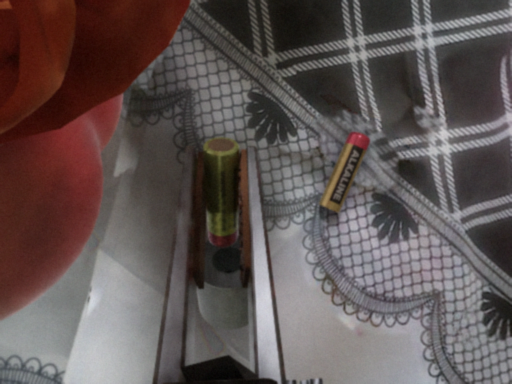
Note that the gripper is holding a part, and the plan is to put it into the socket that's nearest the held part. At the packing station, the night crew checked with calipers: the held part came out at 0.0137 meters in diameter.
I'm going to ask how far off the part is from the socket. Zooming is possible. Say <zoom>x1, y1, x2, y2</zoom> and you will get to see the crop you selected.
<zoom>140, 120, 310, 290</zoom>
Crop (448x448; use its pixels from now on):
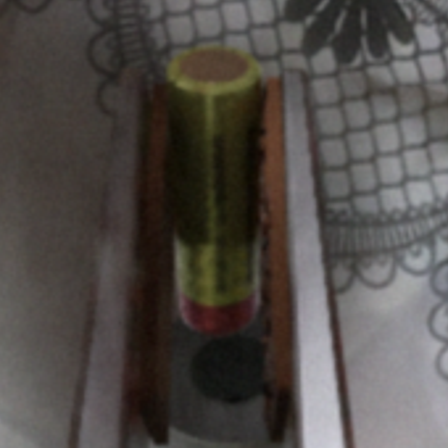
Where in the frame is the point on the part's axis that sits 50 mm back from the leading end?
(214, 66)
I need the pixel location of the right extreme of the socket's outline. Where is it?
(277, 364)
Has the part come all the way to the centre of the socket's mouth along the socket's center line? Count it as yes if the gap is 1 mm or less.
no
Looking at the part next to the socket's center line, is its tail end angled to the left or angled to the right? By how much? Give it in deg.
right, 1°
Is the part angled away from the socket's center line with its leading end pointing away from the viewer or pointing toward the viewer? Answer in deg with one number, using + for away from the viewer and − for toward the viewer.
-1
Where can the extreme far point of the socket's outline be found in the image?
(231, 335)
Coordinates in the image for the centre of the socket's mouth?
(233, 367)
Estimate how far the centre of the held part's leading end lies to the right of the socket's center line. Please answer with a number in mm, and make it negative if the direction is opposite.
-2.1
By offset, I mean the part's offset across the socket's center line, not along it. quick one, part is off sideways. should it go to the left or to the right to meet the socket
to the right
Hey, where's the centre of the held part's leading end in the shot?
(219, 317)
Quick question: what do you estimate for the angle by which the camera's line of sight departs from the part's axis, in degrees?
46°
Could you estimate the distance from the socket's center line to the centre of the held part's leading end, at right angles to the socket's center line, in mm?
2.3 mm
